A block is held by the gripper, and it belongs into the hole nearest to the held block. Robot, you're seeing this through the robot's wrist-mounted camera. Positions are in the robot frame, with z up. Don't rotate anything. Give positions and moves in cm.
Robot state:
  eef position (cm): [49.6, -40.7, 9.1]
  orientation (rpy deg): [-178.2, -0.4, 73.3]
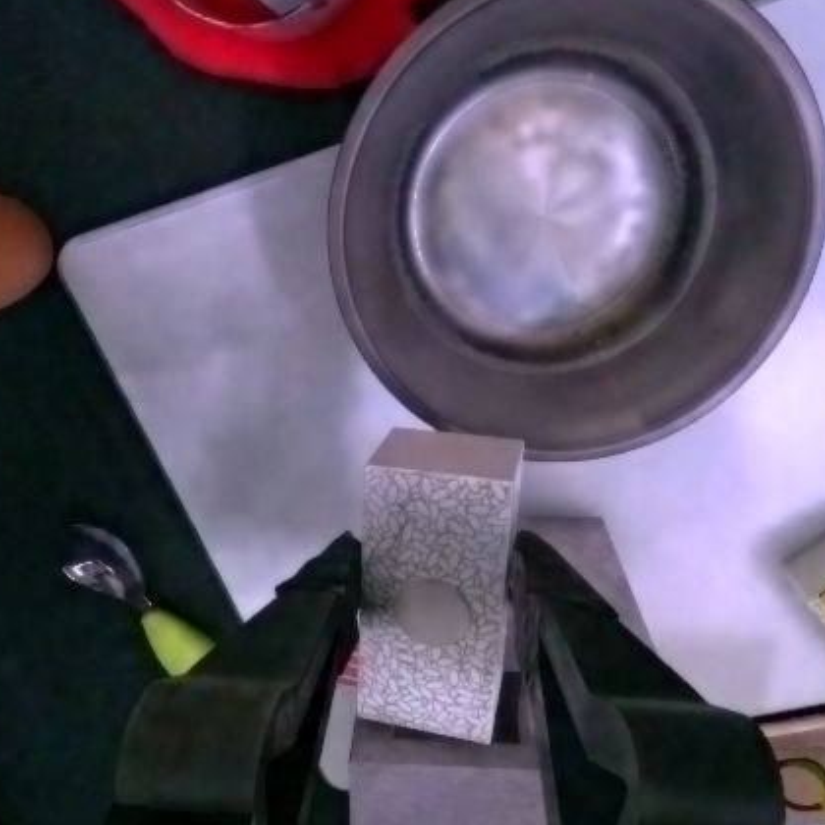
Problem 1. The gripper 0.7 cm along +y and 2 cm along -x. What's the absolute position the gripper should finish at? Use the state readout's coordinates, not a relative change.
[47.6, -40.0, 9.1]
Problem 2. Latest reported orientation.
[-178.2, -0.4, 73.3]
